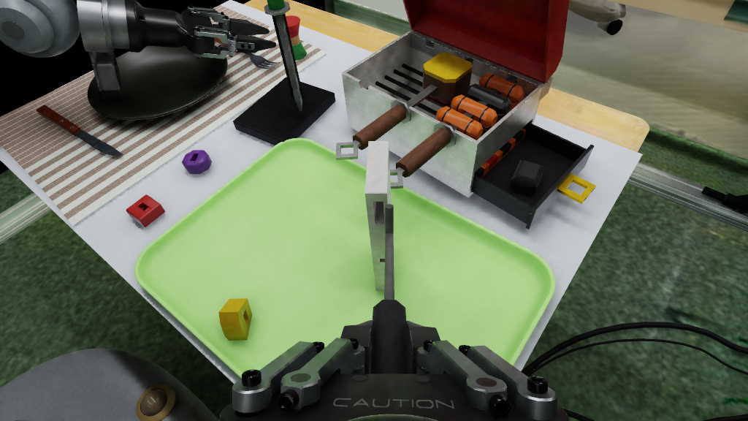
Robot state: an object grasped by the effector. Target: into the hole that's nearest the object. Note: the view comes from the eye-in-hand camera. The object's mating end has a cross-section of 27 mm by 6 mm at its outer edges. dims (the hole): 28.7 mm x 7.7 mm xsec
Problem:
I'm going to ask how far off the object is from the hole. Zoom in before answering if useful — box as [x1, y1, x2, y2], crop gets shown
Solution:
[250, 100, 520, 370]
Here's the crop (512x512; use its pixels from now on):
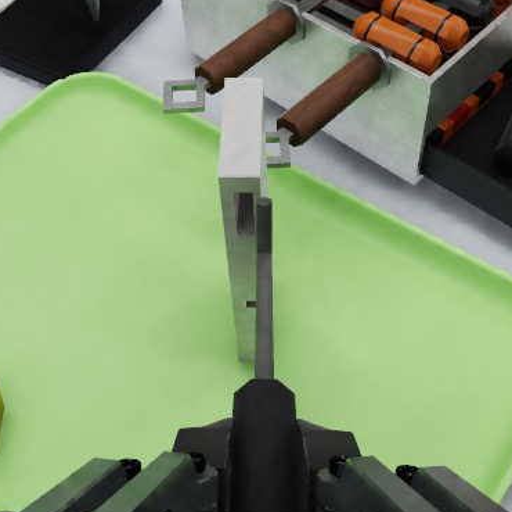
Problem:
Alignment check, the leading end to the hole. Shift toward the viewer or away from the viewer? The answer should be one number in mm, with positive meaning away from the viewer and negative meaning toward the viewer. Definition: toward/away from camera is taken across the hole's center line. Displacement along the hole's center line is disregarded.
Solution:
+10.0
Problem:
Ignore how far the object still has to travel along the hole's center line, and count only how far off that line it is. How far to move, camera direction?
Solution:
10.0 mm away from the camera.
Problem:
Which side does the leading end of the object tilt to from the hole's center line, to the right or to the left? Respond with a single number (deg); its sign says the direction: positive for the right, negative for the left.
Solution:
-0.3
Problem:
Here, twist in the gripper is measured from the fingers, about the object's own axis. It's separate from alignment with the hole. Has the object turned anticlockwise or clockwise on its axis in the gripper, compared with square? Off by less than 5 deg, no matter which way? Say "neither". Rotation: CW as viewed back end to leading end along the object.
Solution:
neither
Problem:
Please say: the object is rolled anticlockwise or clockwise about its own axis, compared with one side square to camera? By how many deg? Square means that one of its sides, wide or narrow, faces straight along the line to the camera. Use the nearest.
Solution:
Anticlockwise, 0.1 deg
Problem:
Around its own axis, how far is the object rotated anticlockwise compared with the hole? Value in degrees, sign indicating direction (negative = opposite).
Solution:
-1.4
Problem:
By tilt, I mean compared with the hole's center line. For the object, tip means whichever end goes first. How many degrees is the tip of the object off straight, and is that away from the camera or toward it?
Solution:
24.6°, away from the camera
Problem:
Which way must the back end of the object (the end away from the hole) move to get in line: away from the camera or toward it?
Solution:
Away from the camera
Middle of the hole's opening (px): (244, 215)
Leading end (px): (264, 228)
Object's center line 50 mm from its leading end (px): (264, 298)
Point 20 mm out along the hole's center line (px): (243, 254)
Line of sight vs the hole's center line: 51.2 deg
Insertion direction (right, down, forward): [0.04, -0.77, 0.63]
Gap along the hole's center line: 14.3 mm
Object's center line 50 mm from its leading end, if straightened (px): (261, 341)
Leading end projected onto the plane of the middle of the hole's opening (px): (265, 200)
